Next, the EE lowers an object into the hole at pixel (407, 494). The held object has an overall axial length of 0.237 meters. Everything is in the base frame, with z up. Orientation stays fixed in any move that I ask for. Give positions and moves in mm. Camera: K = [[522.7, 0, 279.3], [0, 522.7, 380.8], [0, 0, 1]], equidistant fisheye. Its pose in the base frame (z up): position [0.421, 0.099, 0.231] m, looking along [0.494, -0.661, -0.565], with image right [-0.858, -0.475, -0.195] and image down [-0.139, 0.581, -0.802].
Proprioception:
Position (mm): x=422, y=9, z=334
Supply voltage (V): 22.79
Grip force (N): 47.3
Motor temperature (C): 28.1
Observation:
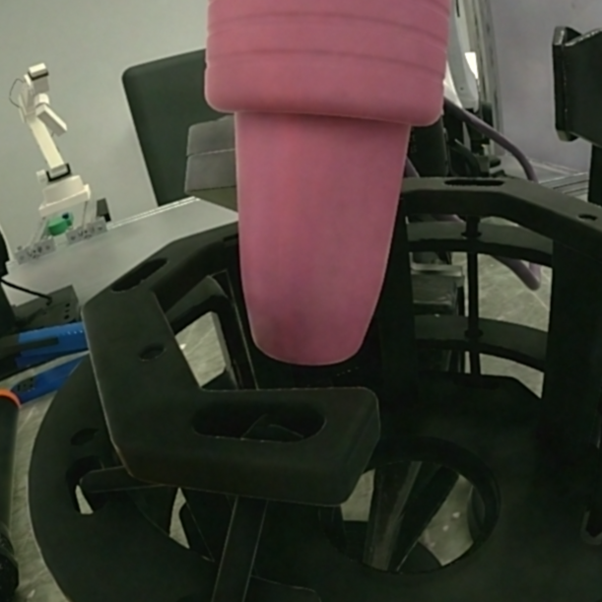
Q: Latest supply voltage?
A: 22.79 V
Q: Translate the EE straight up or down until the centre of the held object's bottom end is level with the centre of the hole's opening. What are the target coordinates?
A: x=422, y=9, z=306
